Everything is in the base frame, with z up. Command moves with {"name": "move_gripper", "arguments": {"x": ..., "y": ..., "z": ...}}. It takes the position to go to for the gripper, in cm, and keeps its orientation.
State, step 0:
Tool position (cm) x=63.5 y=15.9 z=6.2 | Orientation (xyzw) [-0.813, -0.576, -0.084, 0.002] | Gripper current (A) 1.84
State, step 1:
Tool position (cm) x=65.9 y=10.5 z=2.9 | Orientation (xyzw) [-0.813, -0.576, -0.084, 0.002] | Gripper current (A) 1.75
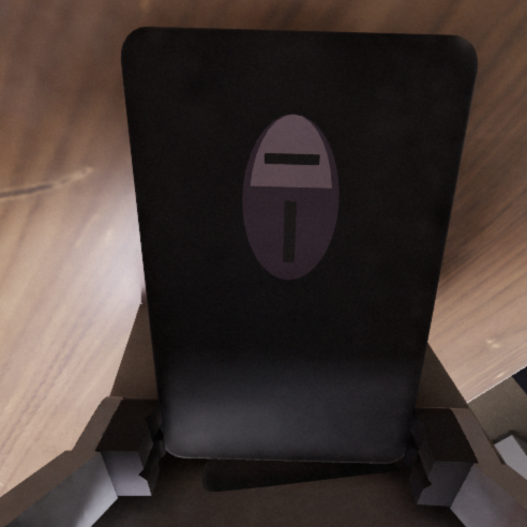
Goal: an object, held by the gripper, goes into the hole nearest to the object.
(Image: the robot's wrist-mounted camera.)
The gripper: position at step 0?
x=63.5 y=15.9 z=6.2

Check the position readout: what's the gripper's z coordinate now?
2.9
